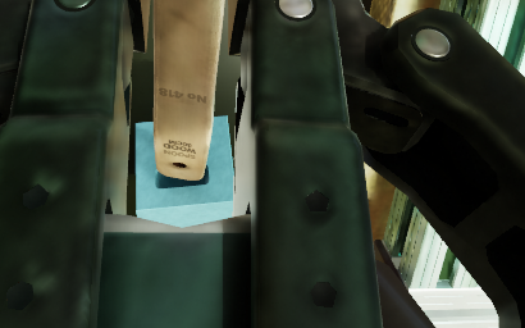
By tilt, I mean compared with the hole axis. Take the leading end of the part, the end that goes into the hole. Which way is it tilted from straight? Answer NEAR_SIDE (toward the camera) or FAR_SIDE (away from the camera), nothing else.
FAR_SIDE

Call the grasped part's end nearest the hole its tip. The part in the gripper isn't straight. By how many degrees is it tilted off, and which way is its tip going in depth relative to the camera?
8°, tip away from the camera

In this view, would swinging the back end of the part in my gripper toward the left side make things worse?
No

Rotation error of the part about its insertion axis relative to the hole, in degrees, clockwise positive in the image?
+15

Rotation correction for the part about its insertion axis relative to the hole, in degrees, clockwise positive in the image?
-15

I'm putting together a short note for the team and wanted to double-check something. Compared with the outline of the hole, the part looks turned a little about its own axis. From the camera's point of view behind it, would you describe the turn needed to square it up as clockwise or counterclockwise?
Counterclockwise
